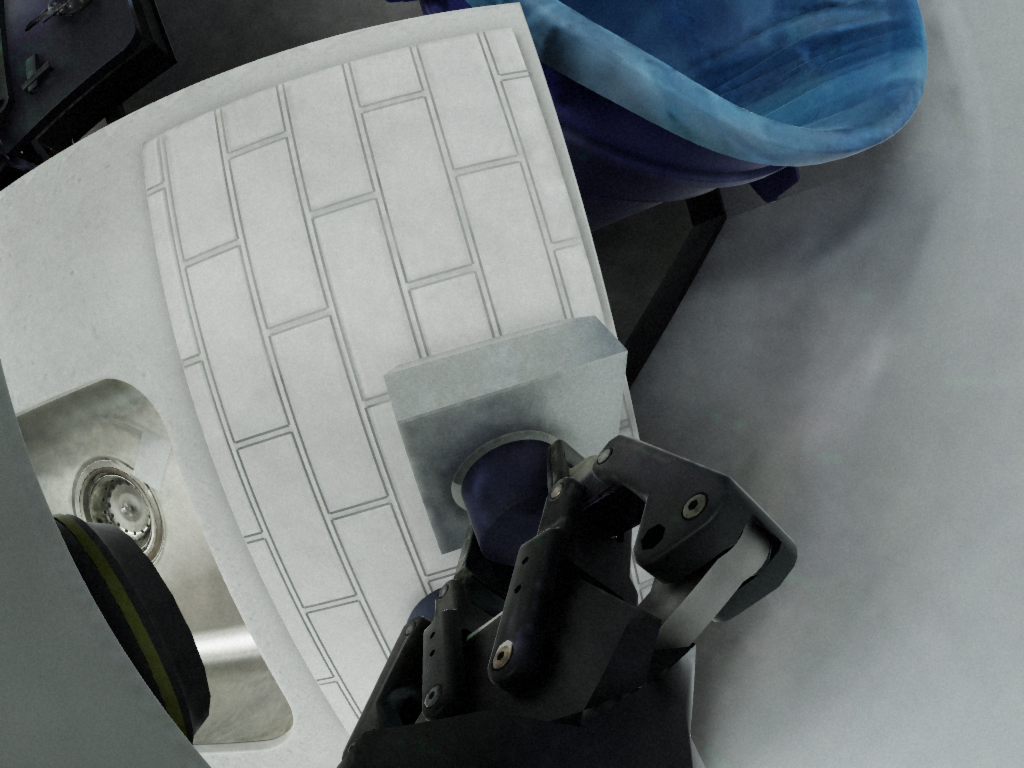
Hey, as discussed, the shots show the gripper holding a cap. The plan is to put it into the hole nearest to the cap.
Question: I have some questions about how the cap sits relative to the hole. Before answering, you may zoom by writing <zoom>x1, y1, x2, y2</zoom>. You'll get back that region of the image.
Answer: <zoom>410, 370, 600, 560</zoom>
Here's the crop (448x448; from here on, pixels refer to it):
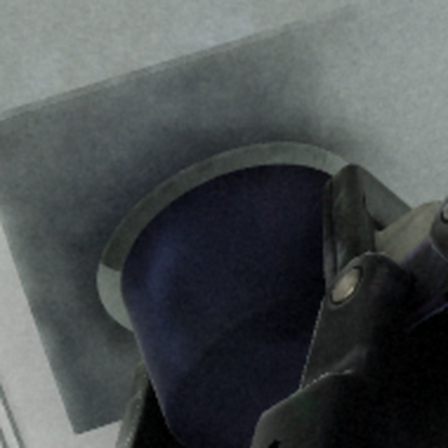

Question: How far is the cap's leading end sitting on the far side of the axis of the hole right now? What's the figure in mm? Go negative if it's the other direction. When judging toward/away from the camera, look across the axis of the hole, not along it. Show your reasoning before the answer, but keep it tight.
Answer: Leading end at (242, 256), hole at (234, 248)
Gap along the axis ≈ 1.3 mm
Pushed straight in, it lands at (239, 250)
Its miss has a component of 3.9 px away from the camera
Scale that way ≈ 3.55 px/mm
Offset = 3.9 / 3.55 = 1.1 mm
Answer: +1.1

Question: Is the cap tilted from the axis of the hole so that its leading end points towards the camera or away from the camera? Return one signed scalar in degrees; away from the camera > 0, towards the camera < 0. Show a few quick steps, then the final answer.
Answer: Leading end at (242, 256)
20 mm back along its center line: (284, 346)
If it were straight, that would be at (288, 347)
The difference has a component of 3.3 px towards the camera
At about 3.3 px/mm, that's 3.3 / 3.3 = 1.0 mm
Its back end leans asin(1.0 / 20) = 3° that way, so its leading end points away from the camera
Answer: +3
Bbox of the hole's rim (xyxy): [97, 142, 363, 340]
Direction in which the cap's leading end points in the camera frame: [-0.32, -0.58, 0.75]
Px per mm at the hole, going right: 6.0
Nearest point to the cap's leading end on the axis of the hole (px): (237, 254)
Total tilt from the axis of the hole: 3°
